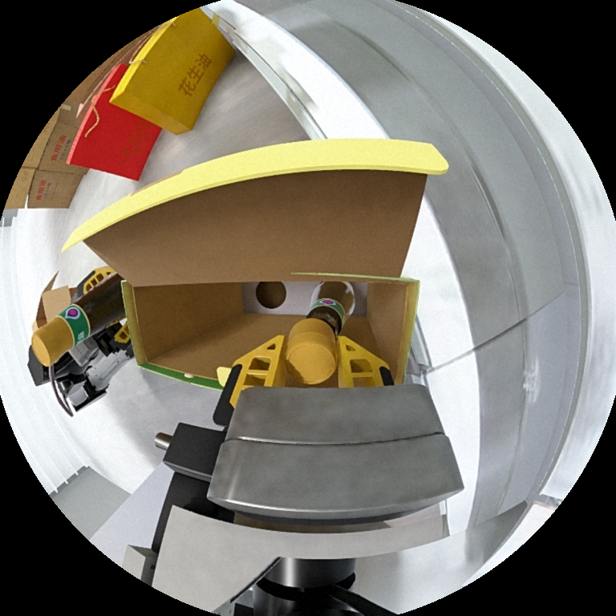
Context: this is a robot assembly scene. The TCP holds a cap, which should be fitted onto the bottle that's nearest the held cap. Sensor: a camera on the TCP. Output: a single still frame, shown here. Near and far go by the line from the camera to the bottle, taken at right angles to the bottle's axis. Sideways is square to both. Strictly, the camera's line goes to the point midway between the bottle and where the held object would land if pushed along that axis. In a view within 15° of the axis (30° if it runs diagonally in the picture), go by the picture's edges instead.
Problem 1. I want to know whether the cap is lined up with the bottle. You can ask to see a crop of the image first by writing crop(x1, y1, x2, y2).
crop(280, 310, 380, 410)
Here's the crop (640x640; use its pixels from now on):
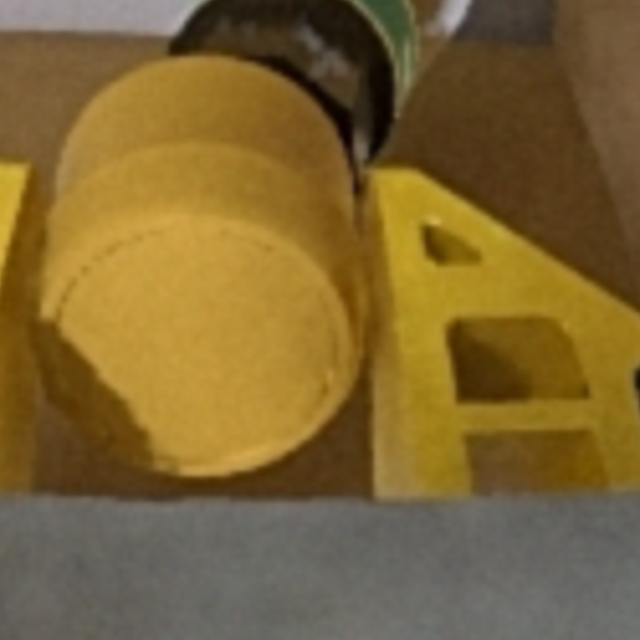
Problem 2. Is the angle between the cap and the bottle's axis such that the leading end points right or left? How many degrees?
Left, 10 degrees
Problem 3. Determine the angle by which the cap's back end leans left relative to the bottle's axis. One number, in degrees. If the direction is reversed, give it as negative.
-10
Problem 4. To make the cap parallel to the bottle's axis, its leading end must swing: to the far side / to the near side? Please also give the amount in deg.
Far side, 3 degrees
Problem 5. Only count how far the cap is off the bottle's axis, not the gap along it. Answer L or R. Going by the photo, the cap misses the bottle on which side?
L
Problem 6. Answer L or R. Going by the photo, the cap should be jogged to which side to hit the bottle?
R
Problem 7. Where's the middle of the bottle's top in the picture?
[248, 160]
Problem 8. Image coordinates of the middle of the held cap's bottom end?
[204, 190]
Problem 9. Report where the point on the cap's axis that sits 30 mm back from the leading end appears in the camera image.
[194, 331]
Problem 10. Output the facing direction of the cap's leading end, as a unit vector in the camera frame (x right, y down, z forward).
[0.05, -0.32, 0.95]
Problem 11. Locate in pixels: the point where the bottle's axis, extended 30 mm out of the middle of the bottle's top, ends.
[207, 253]
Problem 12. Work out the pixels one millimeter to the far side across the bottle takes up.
7.6
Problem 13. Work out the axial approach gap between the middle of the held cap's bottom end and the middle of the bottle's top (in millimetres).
13 mm
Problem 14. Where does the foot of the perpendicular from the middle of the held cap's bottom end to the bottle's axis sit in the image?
[233, 195]
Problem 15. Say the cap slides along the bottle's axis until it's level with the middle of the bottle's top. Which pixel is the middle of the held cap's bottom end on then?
[221, 156]
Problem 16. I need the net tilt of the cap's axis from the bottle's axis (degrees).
11 degrees
